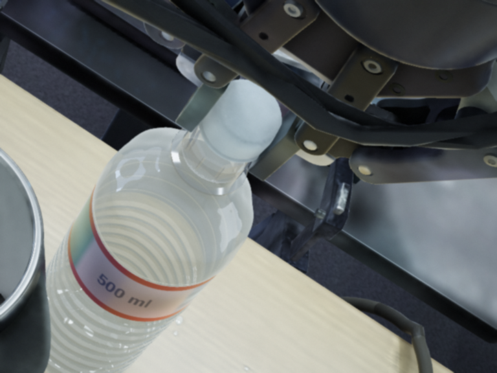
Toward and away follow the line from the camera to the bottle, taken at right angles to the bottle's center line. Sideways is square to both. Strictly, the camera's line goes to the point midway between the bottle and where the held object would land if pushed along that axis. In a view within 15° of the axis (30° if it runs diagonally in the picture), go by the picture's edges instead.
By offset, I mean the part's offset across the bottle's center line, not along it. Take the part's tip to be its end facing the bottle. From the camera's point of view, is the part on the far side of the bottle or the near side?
The far side
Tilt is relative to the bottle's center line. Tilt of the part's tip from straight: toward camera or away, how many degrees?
Away, 11°
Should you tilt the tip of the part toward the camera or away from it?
toward
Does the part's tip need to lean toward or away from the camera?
It needs to lean toward the camera.
